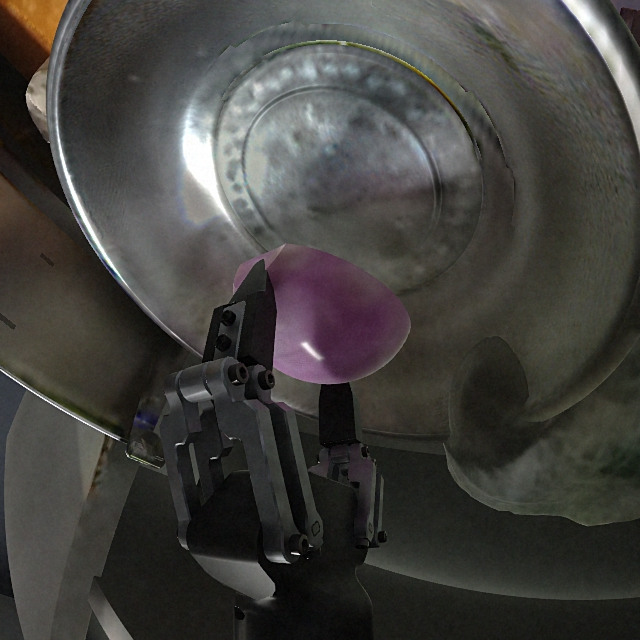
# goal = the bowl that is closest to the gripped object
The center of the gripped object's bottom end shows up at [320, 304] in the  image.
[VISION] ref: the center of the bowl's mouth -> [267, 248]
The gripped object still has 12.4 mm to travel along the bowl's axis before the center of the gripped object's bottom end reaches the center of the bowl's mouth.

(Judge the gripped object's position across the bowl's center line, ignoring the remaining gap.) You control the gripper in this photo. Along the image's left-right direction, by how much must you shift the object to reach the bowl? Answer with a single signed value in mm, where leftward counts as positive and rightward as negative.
+35.8 mm
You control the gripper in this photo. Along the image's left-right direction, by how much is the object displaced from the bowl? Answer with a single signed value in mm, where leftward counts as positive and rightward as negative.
-35.8 mm
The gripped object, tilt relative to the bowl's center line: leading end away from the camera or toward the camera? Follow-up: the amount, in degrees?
toward, 6 degrees
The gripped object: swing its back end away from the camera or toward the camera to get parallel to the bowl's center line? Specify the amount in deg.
toward, 6 degrees
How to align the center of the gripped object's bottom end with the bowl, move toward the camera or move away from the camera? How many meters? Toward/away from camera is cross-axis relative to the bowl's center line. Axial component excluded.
toward, 0.0080 m
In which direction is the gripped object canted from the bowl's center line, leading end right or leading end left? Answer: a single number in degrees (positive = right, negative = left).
6
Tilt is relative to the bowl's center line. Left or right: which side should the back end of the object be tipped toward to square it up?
Right
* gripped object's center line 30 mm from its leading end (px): [293, 354]
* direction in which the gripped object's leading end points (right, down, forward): [0.42, -0.82, 0.39]
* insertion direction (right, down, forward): [0.30, -0.83, 0.47]
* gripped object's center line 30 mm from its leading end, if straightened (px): [300, 356]
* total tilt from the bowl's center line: 8 degrees
